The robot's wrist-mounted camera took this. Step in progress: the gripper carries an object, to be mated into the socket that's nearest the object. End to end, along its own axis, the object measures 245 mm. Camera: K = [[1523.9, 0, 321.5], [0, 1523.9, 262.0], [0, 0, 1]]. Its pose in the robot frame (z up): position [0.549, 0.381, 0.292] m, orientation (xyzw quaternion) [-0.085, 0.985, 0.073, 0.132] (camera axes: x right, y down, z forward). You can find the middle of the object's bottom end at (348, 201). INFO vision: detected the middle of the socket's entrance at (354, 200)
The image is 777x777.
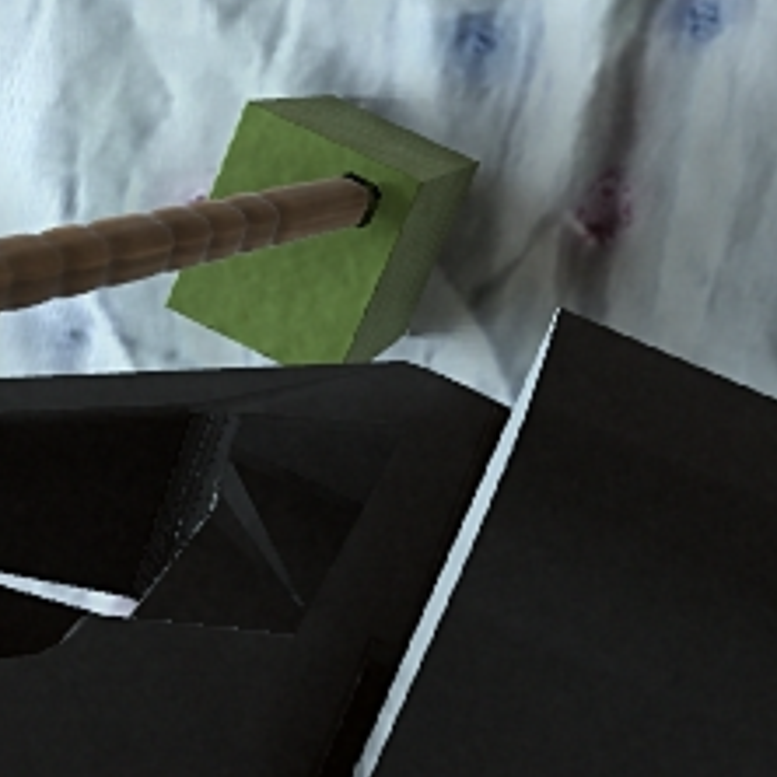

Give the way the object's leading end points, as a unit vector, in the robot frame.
[-0.20, -0.05, -0.98]

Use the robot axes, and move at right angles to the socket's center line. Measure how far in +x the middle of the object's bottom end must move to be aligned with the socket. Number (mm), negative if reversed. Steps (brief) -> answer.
Move down in the image ≈ 0.2 mm, along [-0.46, 0.89, 0.00]
Move away from the camera ≈ -0.1 mm, along [0.89, 0.46, 0.00]
x: 0.2 × -0.46 + -0.1 × 0.89 = -0.2 mm
Answer: -0.2

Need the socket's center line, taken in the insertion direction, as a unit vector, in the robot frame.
[0.00, 0.00, -1.00]

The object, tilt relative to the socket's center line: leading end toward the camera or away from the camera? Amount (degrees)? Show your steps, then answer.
Leading end at (348, 201)
50 mm back along its center line: (174, 239)
If it were straight, that would be at (246, 233)
The difference has a component of 72.4 px away from the camera
At about 7.34 px/mm, that's 72.4 / 7.34 = 9.9 mm
Its tail end leans asin(9.9 / 50) = 11° that way, so its leading end points toward the camera
Answer: Toward, 11°

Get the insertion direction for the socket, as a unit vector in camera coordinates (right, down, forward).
[0.27, -0.12, 0.95]

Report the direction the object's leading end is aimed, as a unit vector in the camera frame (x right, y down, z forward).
[0.46, -0.13, 0.88]

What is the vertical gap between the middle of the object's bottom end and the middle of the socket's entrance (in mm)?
3.4 mm

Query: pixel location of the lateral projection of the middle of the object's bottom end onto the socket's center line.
(348, 201)

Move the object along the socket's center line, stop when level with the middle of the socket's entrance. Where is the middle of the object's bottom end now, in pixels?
(353, 199)
